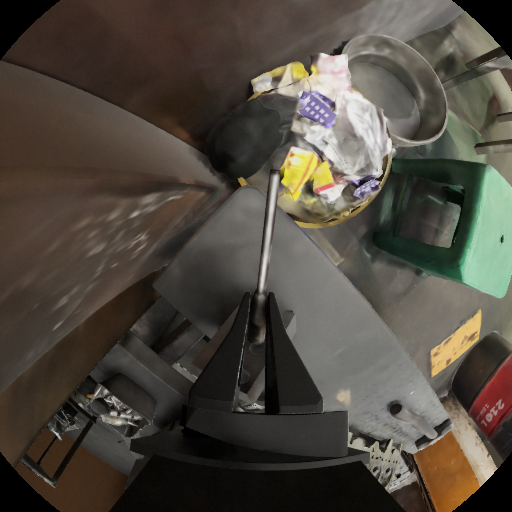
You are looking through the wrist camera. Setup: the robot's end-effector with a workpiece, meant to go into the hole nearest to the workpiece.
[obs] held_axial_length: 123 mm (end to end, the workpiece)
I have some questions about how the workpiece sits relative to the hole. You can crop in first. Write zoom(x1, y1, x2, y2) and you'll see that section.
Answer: zoom(210, 300, 310, 400)
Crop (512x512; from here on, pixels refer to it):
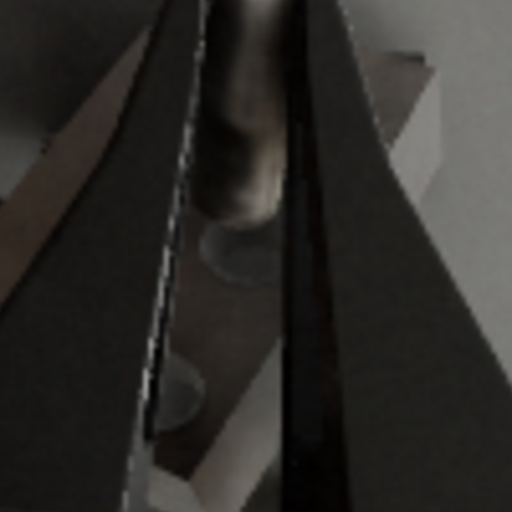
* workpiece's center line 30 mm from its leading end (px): (249, 57)
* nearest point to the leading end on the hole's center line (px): (238, 215)
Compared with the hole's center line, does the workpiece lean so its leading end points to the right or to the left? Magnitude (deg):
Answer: left, 14°
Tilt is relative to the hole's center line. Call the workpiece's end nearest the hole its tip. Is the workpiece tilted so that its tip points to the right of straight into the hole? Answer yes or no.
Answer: no
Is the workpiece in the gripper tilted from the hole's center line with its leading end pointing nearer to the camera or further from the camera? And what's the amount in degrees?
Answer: nearer, 1°
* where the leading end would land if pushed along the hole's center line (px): (239, 227)
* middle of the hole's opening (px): (247, 246)
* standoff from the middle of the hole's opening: 9.1 mm
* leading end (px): (230, 195)
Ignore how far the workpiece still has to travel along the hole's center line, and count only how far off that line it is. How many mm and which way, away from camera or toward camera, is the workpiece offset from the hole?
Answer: 4.0 mm away from the camera.
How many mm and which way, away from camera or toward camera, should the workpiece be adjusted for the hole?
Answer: 4.0 mm toward the camera.
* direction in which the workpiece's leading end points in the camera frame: [-0.09, 0.86, 0.50]
